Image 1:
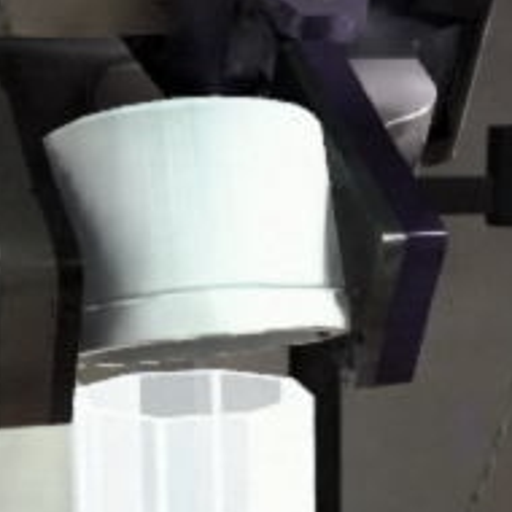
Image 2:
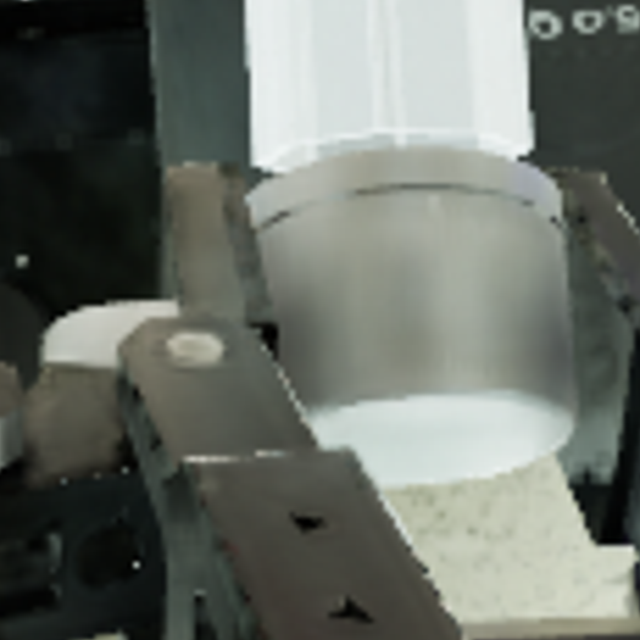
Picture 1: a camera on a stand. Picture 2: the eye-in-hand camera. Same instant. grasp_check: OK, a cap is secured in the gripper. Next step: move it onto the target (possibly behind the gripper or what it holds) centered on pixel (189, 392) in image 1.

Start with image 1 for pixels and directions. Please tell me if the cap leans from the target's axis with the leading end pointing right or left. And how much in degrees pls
5° right

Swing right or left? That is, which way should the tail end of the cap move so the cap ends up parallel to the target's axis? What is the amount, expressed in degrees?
5° right
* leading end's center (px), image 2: [396, 213]
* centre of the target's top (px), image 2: [390, 158]
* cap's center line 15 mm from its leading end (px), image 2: [408, 359]
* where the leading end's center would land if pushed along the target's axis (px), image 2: [393, 163]
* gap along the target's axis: 4.8 mm
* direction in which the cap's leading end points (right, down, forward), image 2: [0.00, -0.94, 0.34]
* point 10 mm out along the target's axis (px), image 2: [396, 262]
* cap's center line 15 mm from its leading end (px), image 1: [186, 210]

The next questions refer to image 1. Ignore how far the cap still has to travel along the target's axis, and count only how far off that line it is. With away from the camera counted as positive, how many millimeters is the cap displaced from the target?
-2.4 mm

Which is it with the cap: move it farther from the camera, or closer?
Move it farther from the camera, 2.4 mm.

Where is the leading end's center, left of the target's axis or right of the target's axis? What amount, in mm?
1.5 mm right
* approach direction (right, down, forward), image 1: [0.00, 0.98, 0.17]
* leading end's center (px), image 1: [202, 350]
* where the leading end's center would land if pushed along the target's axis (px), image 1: [203, 396]

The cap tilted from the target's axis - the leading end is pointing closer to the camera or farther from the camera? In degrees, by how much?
15° closer

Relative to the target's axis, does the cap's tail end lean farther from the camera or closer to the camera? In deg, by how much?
15° farther

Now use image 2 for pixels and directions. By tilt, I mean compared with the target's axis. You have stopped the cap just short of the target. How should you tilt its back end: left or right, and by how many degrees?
Left, 2°

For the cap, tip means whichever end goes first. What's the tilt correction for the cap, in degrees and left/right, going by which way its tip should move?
2° right
